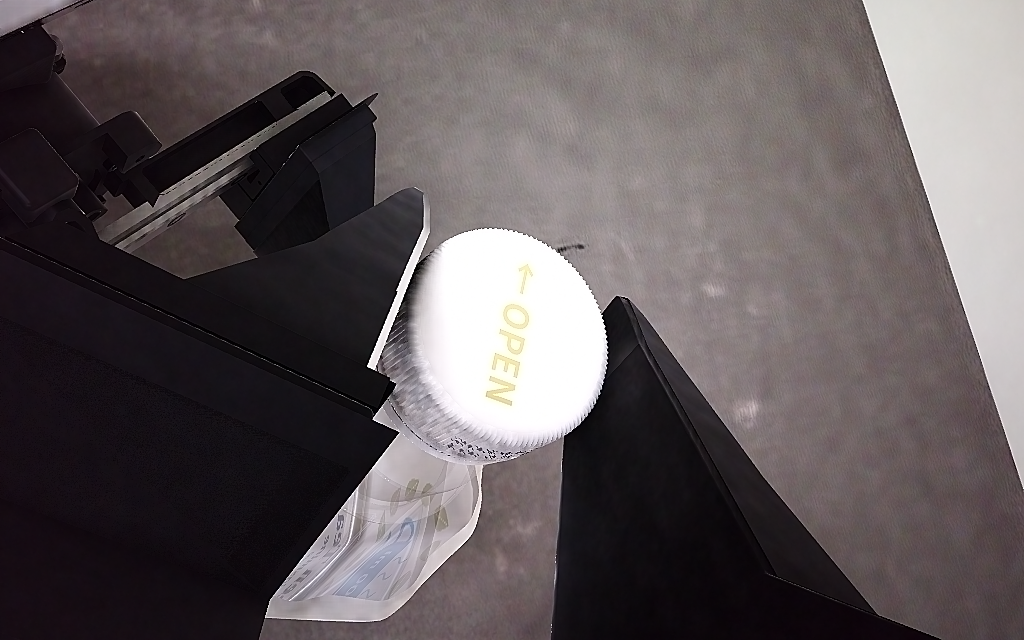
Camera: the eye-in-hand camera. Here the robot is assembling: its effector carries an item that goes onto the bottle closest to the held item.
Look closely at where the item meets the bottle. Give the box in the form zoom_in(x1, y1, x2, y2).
zoom_in(230, 170, 650, 590)
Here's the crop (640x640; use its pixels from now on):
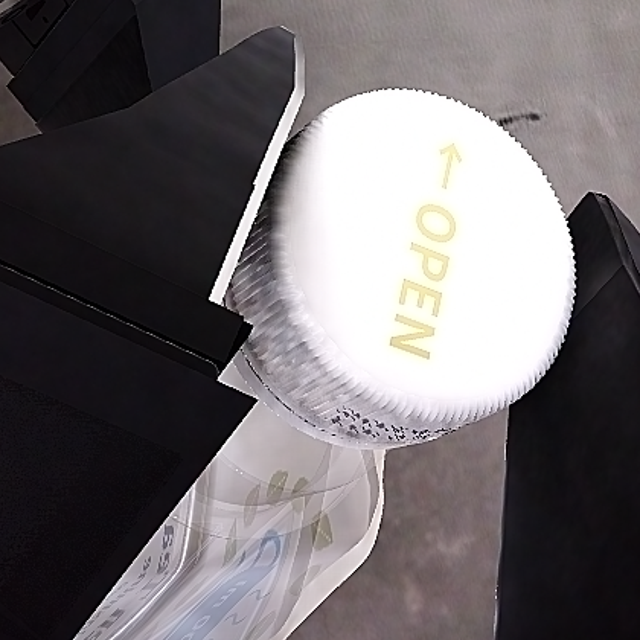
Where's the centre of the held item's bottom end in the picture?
(361, 292)
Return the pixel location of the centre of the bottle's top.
(302, 363)
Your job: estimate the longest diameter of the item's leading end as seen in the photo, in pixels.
317 px
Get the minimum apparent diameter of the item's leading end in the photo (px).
276 px
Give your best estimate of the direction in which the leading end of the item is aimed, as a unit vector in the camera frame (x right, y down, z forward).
[-0.46, 0.30, 0.84]
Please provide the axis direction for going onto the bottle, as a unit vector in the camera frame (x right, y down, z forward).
[-0.49, 0.25, 0.84]
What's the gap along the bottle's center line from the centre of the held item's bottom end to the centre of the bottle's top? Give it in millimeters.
5.5 mm
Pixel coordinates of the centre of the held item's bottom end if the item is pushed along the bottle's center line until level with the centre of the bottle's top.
(336, 304)
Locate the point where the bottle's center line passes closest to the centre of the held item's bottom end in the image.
(326, 352)
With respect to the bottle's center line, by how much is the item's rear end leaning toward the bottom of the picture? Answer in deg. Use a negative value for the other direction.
-3
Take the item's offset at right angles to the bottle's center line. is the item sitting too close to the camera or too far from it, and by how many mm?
too far from the camera, 6.0 mm
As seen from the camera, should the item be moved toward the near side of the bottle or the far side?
near
